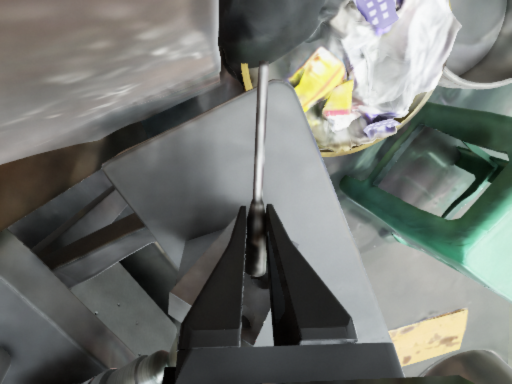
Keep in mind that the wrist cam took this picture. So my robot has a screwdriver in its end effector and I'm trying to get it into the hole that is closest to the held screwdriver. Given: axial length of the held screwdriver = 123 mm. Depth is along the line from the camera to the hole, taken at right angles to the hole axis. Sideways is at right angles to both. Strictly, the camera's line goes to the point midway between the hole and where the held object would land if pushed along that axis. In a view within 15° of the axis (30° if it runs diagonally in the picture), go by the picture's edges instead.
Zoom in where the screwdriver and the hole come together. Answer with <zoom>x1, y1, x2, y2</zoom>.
<zoom>180, 190, 300, 310</zoom>
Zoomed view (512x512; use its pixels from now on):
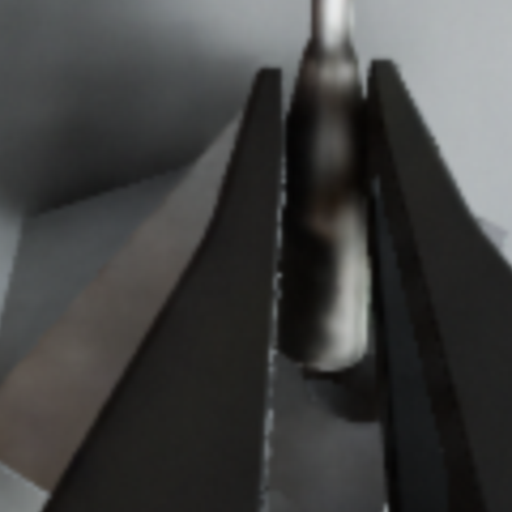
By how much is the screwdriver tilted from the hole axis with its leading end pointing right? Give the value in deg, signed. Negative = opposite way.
17
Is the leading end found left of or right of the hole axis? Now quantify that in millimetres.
6.6 mm left
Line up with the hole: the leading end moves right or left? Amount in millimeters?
6.6 mm right
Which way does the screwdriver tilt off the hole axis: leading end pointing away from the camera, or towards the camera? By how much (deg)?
17° towards
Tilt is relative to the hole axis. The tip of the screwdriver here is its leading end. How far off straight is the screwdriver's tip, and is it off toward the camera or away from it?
17°, toward the camera
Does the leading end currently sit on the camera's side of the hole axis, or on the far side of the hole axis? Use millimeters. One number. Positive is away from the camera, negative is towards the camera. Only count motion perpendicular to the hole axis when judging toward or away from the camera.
0.7
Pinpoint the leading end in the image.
(316, 345)
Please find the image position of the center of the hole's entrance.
(349, 380)
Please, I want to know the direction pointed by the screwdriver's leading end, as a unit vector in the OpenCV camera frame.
[-0.05, 0.96, 0.29]
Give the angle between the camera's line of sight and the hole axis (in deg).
36
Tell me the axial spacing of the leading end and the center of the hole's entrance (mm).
3.6
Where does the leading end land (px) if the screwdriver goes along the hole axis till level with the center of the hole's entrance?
(311, 359)
